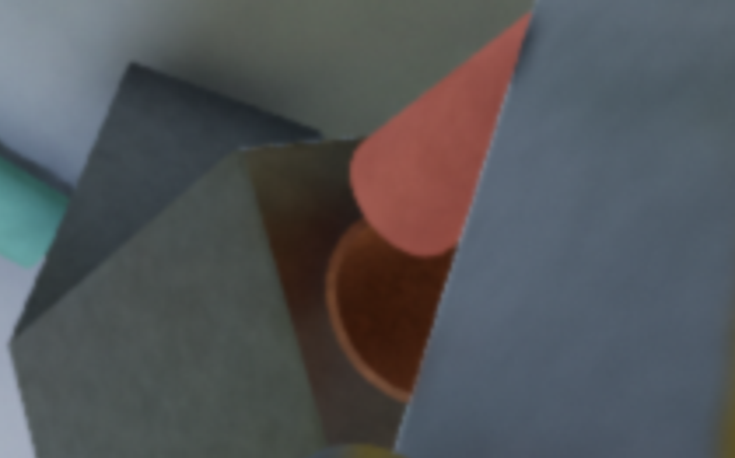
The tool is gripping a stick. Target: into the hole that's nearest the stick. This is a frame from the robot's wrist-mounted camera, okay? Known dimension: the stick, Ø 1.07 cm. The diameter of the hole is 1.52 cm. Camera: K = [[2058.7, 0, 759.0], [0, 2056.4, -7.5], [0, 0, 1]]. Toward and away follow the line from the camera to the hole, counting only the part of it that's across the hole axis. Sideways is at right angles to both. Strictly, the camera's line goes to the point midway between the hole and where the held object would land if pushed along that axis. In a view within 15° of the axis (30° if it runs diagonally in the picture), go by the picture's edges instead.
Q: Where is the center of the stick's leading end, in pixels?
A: x=401, y=198
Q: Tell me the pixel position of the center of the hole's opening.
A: x=420, y=305
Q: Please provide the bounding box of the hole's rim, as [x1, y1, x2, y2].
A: [336, 217, 501, 397]
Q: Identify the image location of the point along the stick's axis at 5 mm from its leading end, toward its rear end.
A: x=443, y=166
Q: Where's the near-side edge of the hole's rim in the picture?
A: x=356, y=353
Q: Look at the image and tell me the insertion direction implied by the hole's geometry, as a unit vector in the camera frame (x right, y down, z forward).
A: [-0.62, 0.45, 0.64]
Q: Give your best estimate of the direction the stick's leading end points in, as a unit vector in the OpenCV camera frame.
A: [-0.72, 0.54, 0.44]
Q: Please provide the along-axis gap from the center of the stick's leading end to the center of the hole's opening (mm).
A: 5.7 mm
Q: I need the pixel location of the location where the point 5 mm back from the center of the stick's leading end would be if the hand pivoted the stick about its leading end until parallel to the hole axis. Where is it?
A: x=435, y=173
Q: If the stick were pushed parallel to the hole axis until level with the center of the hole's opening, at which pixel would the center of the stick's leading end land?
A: x=365, y=225
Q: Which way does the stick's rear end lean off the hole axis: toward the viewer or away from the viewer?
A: Away
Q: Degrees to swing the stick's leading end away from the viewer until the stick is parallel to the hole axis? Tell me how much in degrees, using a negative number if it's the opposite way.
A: 14
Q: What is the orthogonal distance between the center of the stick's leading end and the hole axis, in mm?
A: 7.8 mm
